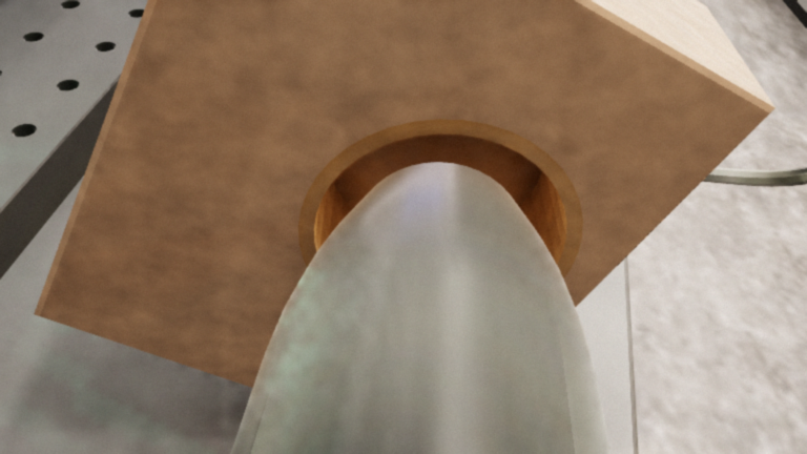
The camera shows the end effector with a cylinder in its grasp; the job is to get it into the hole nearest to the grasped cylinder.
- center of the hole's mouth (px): [439, 240]
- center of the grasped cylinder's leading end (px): [439, 229]
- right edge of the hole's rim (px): [567, 234]
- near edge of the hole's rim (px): [435, 134]
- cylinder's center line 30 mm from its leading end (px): [429, 366]
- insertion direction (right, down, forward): [0.01, -0.64, 0.77]
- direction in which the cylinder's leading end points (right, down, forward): [0.08, -0.55, 0.83]
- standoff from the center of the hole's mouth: 6.6 mm
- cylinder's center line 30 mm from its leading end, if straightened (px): [446, 386]
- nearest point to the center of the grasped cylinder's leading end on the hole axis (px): [441, 267]
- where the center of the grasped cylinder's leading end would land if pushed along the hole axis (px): [438, 202]

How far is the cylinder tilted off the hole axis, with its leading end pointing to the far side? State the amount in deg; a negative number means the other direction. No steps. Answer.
7

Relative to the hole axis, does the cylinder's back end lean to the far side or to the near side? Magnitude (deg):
near side, 7°

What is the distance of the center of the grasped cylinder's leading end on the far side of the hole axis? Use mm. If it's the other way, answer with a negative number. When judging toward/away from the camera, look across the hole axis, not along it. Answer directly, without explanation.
-7.9

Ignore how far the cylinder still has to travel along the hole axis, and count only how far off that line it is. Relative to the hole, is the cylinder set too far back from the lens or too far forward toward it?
Too far forward toward the lens, 7.9 mm.

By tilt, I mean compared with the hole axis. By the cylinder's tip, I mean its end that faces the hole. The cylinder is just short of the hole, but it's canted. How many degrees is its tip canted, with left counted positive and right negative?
-4°

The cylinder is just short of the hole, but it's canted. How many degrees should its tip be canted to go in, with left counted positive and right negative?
+4°
